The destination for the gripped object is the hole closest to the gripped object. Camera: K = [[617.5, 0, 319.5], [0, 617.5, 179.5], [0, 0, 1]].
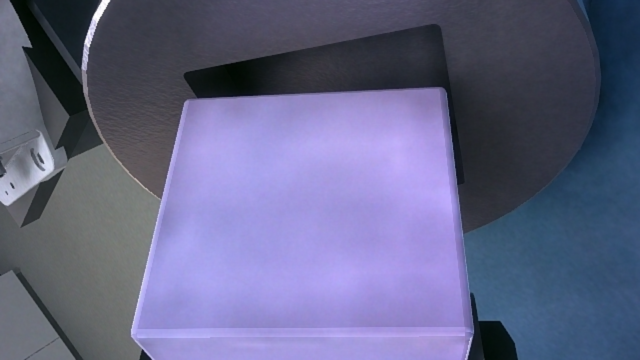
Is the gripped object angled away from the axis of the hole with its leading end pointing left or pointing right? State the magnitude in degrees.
0°
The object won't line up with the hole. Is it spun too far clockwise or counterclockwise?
It's spun 10° too far clockwise.
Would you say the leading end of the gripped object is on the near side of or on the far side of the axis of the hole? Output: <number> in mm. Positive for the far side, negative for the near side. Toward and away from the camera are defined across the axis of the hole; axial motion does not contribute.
3.9
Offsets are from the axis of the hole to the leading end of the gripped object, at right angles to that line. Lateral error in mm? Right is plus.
-2.5 mm
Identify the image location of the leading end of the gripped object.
(324, 168)
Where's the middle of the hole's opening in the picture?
(336, 133)
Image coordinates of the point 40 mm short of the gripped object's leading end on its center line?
(316, 336)
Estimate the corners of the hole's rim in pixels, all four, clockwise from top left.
(181, 71), (440, 22), (465, 183), (266, 208)
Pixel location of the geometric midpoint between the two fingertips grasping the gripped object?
(327, 332)
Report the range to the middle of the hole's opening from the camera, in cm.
14.2 cm
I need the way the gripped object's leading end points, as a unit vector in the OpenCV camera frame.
[0.04, -0.80, 0.60]
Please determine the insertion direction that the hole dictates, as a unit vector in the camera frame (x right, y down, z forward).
[0.04, -0.80, 0.59]
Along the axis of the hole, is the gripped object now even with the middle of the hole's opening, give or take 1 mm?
no
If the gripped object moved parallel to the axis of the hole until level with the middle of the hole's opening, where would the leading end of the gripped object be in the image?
(325, 143)
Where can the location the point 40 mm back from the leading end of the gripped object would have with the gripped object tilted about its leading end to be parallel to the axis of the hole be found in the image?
(315, 336)
